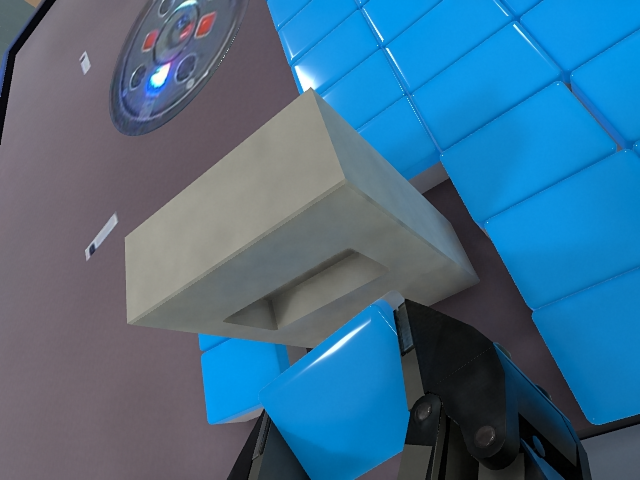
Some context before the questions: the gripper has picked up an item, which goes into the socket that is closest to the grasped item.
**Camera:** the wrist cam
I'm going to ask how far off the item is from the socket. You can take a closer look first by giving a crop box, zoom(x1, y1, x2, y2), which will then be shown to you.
zoom(130, 100, 490, 460)
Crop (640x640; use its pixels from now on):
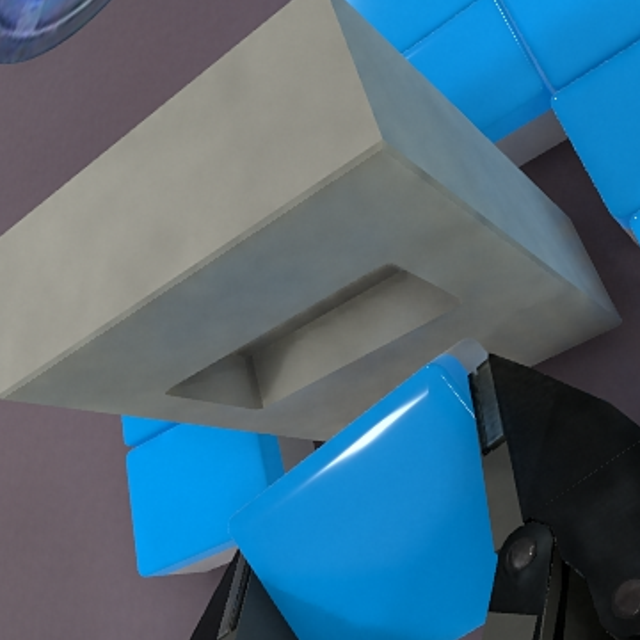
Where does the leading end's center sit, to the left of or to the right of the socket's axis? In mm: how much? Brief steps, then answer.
Leading end at (349, 425), socket at (313, 347)
Gap along the axis ≈ 15.2 mm
Pushed straight in, it lands at (328, 351)
Its miss has a component of 13.7 px to the right
Scale that way ≈ 5.25 px/mm
Offset = 13.7 / 5.25 = 2.6 mm
Answer: 2.6 mm right
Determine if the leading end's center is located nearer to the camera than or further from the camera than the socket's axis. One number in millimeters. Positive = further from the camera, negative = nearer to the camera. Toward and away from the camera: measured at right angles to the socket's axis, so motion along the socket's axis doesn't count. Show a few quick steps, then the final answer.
Leading end at (349, 425), socket at (313, 347)
Gap along the axis ≈ 15.2 mm
Pushed straight in, it lands at (328, 351)
Its miss has a component of 7.3 px further from the camera
Scale that way ≈ 1.99 px/mm
Offset = 7.3 / 1.99 = 3.7 mm
Answer: 3.7
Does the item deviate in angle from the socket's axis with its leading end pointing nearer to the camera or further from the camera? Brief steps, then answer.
If it were straight, the item would be seen about 74° from end-on
It's seen about 89° from end-on
Its back end leans 89 - 74 = 15° further from the camera, so its leading end points nearer to the camera
Answer: Nearer
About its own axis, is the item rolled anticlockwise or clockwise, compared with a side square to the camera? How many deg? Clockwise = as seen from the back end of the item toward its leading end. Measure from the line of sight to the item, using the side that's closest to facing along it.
27 deg anticlockwise
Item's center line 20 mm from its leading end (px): (417, 519)
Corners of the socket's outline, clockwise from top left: (159, 393), (388, 261), (466, 301), (259, 410)
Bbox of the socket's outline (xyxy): [159, 261, 466, 410]
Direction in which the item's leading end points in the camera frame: [-0.60, -0.78, 0.21]
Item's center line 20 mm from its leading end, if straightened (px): (380, 538)
